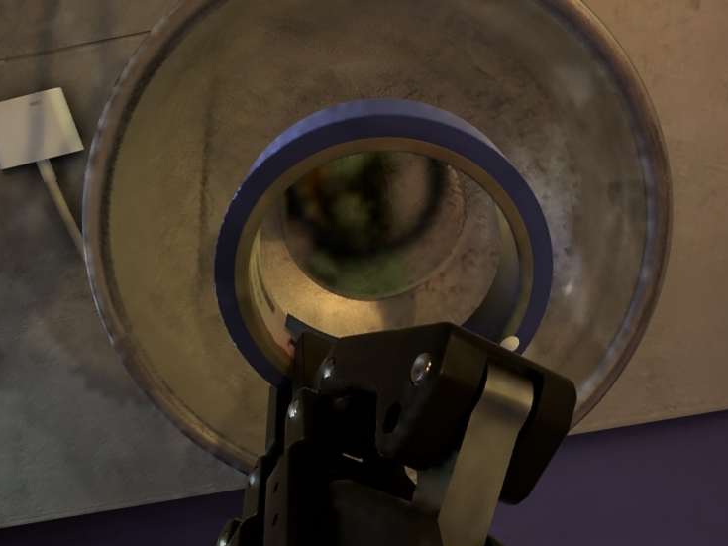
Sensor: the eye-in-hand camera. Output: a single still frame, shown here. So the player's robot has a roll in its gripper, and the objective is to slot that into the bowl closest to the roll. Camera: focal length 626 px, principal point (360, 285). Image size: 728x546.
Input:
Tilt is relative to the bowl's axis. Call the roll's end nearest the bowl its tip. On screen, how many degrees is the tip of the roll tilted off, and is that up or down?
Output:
9°, up

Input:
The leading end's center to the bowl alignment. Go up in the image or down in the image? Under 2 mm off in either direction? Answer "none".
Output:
down

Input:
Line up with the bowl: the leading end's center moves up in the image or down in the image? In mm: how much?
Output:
down, 3.8 mm
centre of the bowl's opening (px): (379, 253)
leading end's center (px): (380, 252)
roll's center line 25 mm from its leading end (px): (383, 287)
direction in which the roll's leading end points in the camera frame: [-0.01, -0.43, 0.90]

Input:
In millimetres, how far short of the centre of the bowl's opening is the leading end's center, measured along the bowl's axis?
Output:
Can't tell exactly from nearly end-on: about 6 to 28 mm. A side view would help.
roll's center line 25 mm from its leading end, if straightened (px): (384, 274)
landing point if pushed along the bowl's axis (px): (378, 242)
